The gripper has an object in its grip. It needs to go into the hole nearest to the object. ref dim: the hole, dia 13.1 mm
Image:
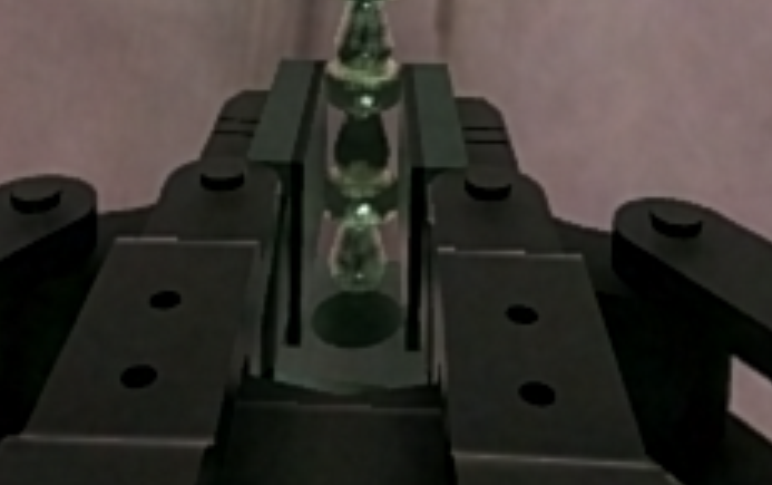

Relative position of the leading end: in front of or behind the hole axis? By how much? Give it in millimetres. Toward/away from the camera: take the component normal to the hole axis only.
Behind, 5.0 mm
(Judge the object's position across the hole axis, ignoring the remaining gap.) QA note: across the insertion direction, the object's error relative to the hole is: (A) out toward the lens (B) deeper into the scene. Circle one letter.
B
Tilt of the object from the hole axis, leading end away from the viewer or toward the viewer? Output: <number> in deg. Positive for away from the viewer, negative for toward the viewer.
-2.6
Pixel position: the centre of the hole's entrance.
(356, 317)
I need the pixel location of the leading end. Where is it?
(357, 281)
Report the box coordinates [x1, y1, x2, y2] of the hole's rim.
[310, 289, 402, 349]
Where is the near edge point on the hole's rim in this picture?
(359, 349)
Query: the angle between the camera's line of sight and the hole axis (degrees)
54.6°
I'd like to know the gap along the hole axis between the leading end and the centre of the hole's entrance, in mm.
2.2 mm
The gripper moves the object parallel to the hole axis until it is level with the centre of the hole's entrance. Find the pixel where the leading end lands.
(358, 295)
